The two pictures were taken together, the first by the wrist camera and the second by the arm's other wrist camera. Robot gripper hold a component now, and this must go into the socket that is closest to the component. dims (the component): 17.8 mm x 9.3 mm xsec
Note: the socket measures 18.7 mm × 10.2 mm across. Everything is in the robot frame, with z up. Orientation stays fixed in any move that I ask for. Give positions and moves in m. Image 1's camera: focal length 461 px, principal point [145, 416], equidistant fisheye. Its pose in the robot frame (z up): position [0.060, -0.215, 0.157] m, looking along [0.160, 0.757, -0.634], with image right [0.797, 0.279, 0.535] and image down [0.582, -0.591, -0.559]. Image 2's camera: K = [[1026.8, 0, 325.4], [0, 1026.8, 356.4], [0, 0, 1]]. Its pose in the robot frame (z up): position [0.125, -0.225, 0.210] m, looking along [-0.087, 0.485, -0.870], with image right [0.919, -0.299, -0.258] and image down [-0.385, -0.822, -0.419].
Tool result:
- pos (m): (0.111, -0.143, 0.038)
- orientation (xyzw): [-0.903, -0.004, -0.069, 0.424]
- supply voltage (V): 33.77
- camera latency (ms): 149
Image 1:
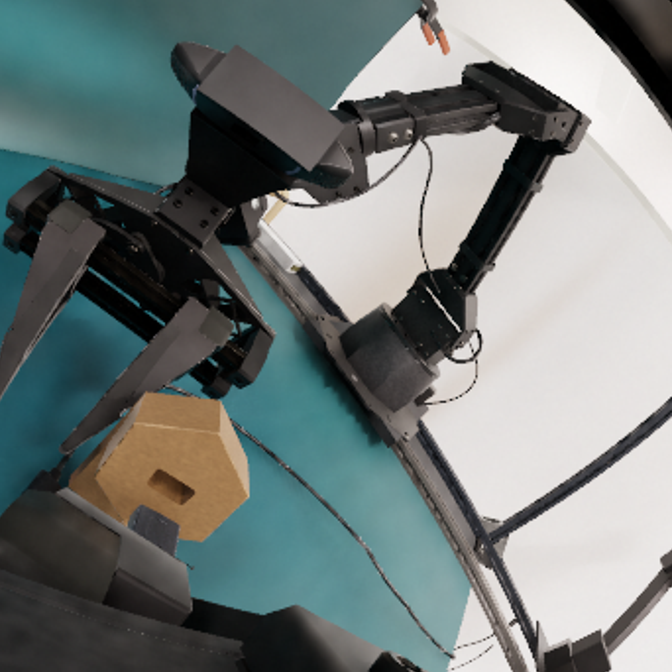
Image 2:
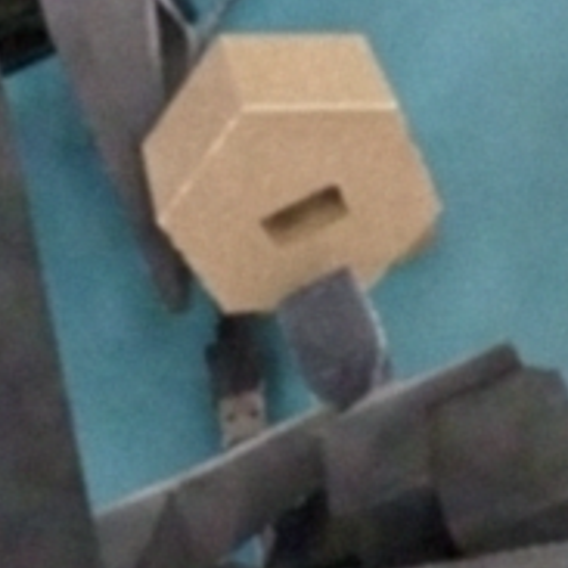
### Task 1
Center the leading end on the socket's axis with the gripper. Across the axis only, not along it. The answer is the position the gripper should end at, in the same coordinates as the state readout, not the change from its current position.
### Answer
(0.114, -0.143, 0.039)
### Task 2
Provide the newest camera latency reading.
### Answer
149 ms
